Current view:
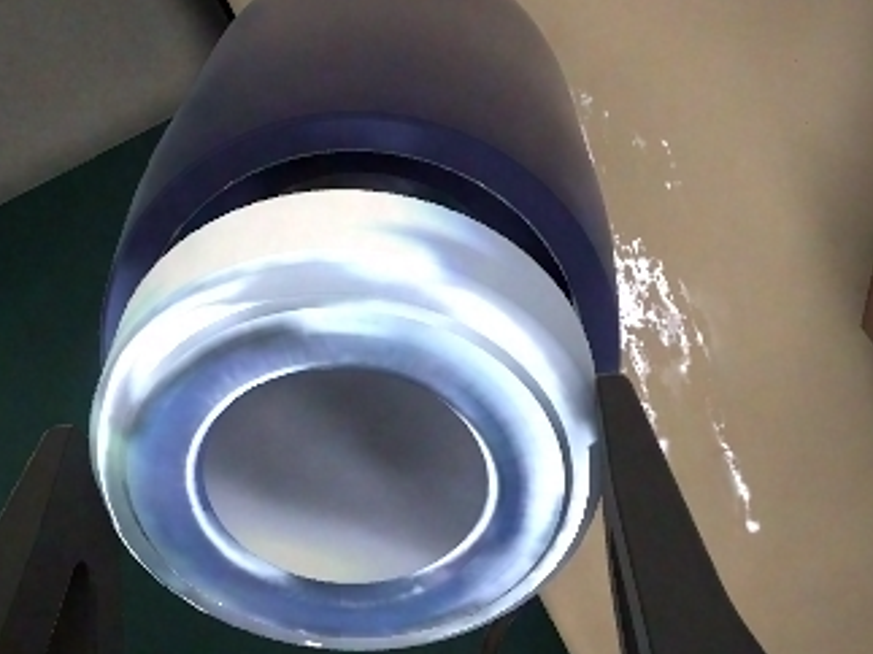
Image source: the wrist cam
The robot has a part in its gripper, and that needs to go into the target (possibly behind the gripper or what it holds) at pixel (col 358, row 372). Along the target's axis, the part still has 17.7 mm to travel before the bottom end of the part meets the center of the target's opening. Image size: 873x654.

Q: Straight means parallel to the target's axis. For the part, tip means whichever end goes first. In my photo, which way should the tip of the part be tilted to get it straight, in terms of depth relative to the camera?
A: Away from the camera

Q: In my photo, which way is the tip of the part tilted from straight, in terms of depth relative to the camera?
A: Toward the camera

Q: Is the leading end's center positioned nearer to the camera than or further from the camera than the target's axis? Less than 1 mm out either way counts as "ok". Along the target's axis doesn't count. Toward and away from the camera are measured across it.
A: nearer

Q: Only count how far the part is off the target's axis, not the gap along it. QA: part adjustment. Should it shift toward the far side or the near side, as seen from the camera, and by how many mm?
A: Far side, 4 mm

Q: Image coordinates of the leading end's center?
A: [352, 407]

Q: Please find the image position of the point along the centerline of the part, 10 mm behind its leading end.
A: [347, 459]

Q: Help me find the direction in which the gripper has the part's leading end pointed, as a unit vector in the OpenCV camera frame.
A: [0.04, -0.64, 0.77]

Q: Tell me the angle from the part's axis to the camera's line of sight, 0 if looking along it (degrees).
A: 38

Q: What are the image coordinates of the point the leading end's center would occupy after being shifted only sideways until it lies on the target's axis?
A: [351, 435]

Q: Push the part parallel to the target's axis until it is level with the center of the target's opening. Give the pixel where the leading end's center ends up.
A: [359, 346]
